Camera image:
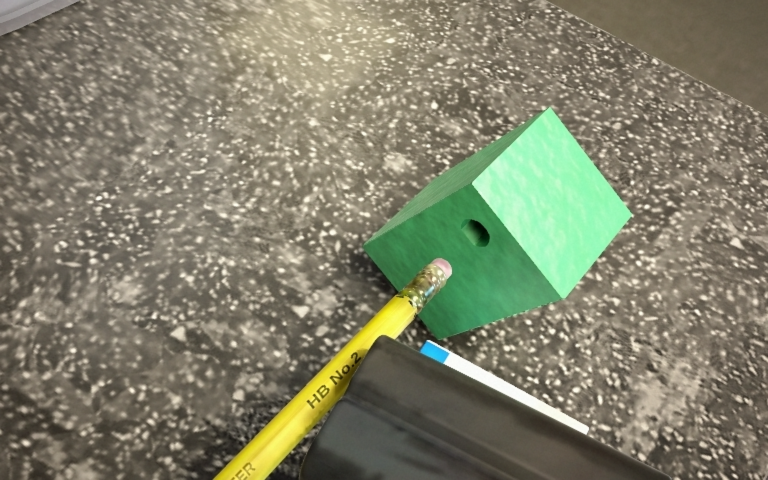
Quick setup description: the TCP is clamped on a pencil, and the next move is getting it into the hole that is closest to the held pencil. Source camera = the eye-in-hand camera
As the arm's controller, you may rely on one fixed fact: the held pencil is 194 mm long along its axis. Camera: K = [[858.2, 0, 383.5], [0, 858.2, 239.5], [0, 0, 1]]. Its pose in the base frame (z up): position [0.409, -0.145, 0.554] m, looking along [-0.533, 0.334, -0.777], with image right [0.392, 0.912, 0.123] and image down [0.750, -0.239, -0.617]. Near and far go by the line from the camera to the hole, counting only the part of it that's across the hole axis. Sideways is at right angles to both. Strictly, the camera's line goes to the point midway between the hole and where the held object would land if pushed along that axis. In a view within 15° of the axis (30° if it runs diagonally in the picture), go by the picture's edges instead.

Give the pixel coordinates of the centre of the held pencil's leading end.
(443, 266)

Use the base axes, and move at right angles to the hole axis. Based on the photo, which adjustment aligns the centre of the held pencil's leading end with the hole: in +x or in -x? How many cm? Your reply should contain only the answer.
-x, 0.02 cm

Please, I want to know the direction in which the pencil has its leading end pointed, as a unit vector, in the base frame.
[-0.52, 0.84, -0.16]

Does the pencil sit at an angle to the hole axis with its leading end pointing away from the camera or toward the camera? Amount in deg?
Away, 10 deg

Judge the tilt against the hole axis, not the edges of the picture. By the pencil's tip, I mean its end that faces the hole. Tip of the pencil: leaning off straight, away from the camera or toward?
Away

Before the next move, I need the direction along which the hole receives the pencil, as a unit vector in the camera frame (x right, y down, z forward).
[0.61, -0.57, 0.55]

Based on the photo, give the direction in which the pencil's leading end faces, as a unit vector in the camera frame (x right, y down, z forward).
[0.54, -0.49, 0.68]

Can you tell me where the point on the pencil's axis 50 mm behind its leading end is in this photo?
(337, 377)

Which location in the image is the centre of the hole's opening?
(475, 233)

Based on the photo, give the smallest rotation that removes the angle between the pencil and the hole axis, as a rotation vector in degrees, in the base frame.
[8, 4, -3]

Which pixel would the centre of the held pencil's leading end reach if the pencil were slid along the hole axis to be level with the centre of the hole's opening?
(476, 232)

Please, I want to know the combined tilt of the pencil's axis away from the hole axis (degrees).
10 deg
